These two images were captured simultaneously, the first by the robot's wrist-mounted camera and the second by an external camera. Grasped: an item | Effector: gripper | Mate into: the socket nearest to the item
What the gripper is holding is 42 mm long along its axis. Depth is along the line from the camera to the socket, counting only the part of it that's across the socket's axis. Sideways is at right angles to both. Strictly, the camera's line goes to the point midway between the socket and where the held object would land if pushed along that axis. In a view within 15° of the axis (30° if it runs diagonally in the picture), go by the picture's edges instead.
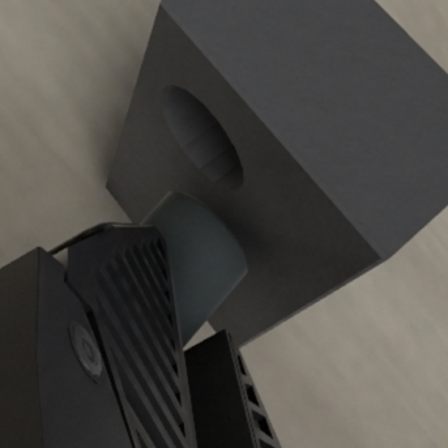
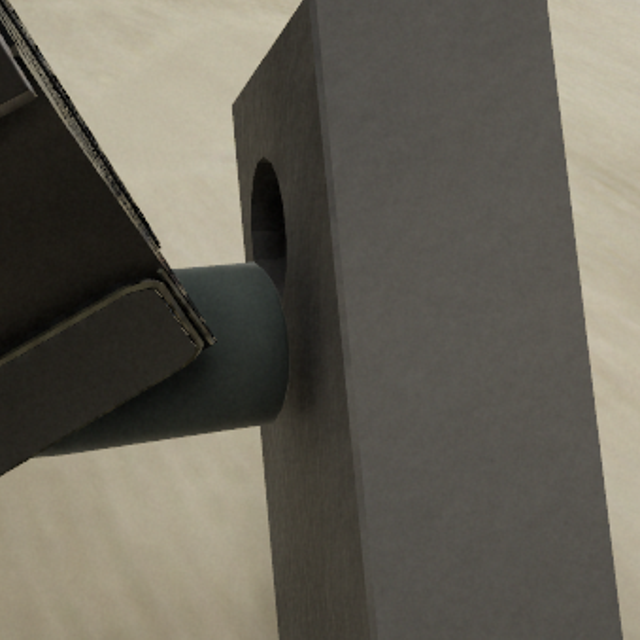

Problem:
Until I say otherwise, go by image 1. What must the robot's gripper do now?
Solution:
Tilt the item's back end 7 degrees toward the top of the picture, pivoting on its leading end. Move the item 12 mm toward the top of the picture and 12 mm toward the viewer. Then guide it straight in.
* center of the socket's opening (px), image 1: (200, 138)
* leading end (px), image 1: (209, 229)
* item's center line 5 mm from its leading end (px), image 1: (189, 250)
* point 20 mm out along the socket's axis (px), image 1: (100, 211)
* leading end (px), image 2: (266, 342)
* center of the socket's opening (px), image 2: (267, 234)
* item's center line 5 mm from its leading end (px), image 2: (223, 347)
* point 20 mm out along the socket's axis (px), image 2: (100, 244)
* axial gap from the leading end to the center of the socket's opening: 4 mm
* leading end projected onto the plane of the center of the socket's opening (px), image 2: (297, 339)
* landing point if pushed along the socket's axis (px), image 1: (225, 217)
